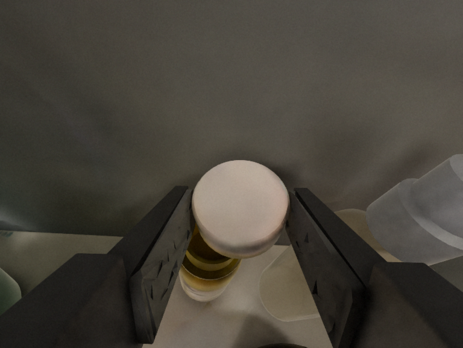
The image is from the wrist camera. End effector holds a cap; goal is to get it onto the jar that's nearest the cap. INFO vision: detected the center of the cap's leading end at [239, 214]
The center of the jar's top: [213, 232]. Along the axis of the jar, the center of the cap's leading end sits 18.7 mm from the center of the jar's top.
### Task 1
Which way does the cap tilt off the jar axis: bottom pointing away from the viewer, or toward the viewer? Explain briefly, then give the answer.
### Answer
If it were straight, the cap would be seen about 30° from end-on
It's seen about 25° from end-on
Its top leans 30 - 25 = 5° toward the viewer, so its bottom points away from the viewer
Final answer: Away
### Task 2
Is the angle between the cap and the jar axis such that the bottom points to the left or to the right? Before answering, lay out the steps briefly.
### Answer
Bottom at [239, 214]
10 mm back along its center line: [240, 201]
If it were straight, that would be at [245, 200]
The difference has a component of 4.7 px to the left
At about 3.05 px/mm, that's 4.7 / 3.05 = 1.5 mm
Its top leans asin(1.5 / 10) = 9° that way, so its bottom points to the right
Final answer: Right
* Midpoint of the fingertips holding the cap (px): [240, 208]
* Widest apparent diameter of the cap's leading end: 86 px
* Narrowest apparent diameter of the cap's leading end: 80 px
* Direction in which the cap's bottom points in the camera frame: [0.02, 0.59, 0.81]
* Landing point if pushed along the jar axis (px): [232, 234]
